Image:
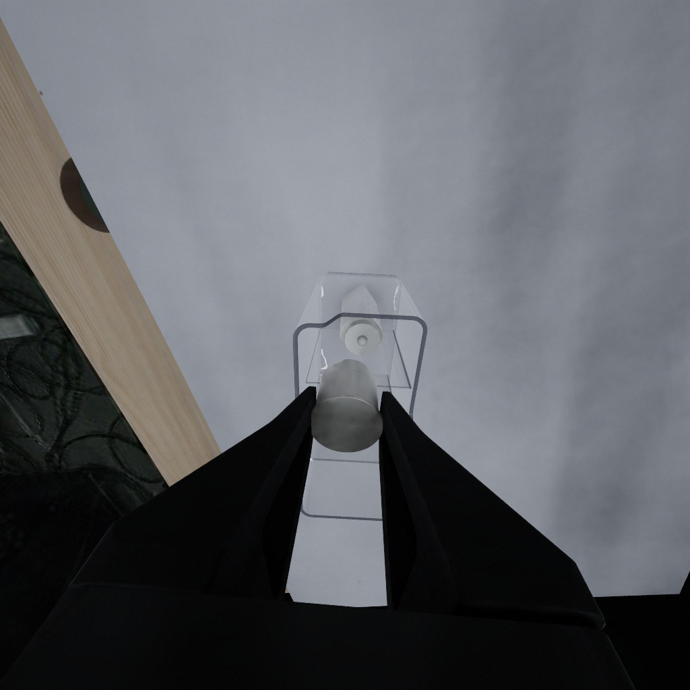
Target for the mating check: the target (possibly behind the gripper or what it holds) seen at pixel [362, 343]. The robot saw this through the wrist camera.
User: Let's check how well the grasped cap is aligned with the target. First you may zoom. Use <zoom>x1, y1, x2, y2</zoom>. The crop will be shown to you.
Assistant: <zoom>270, 280, 410, 420</zoom>
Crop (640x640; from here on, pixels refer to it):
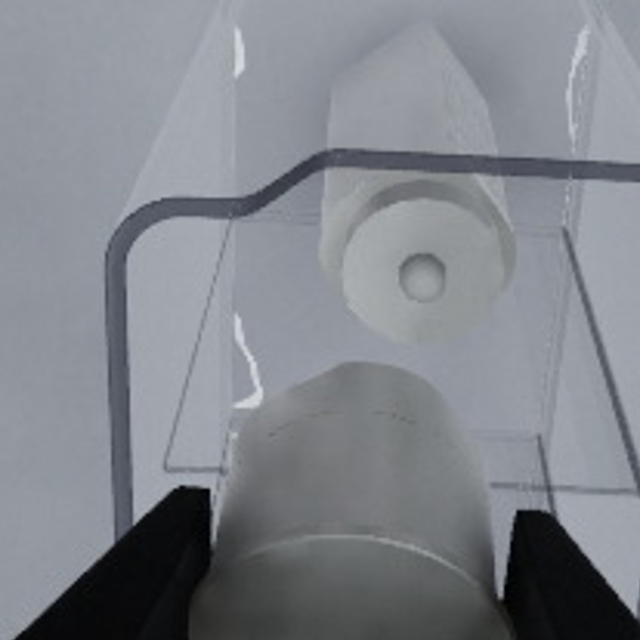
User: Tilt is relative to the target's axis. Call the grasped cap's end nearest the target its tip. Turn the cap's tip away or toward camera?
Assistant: away
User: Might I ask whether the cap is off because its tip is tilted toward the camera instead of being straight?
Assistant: Yes
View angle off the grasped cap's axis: 37°
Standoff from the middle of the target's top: 34.2 mm
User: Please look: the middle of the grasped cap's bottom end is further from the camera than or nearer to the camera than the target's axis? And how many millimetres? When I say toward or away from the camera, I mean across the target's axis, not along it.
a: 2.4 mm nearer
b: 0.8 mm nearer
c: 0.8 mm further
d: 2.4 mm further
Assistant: d
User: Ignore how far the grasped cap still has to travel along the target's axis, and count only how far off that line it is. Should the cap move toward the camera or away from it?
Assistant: toward
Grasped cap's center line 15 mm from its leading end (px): (352, 576)
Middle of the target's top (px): (422, 288)
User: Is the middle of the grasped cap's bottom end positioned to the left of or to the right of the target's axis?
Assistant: Left
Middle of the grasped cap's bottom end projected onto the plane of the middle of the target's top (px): (365, 307)
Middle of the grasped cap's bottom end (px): (359, 470)
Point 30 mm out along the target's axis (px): (429, 424)
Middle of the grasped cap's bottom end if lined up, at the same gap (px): (430, 448)
